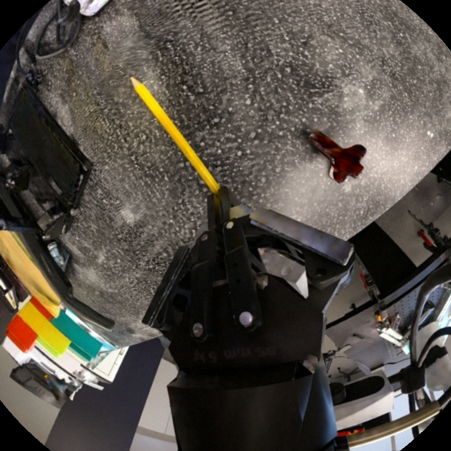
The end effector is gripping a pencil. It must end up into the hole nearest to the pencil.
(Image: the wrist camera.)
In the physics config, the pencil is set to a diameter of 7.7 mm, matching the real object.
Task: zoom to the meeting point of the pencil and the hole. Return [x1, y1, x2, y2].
[210, 210, 310, 310]
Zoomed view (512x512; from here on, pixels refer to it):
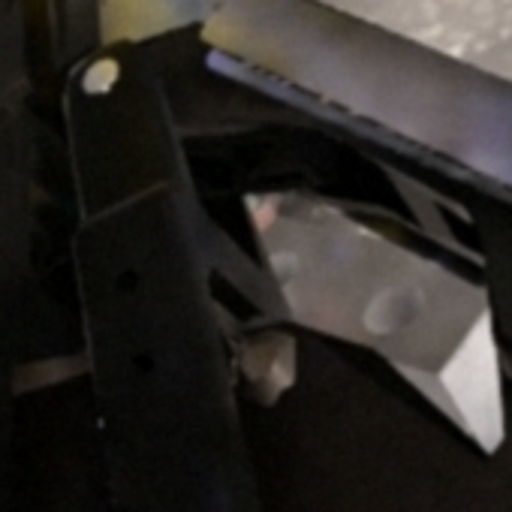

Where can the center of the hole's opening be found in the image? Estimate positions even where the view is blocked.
(272, 273)

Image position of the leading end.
(261, 219)

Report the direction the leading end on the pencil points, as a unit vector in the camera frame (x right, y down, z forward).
[0.54, 0.70, 0.47]

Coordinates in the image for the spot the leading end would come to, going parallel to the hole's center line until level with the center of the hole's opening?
(295, 267)

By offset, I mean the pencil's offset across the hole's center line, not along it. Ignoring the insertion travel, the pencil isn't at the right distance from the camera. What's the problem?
It's too close to the camera.

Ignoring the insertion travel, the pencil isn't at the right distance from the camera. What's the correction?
Move it farther from the camera.

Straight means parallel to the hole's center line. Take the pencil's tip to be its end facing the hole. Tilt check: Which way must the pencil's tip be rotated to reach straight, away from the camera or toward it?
The tip must be rotated 9.1° toward the camera.

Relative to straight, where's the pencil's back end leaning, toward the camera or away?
It's leaning toward the camera.
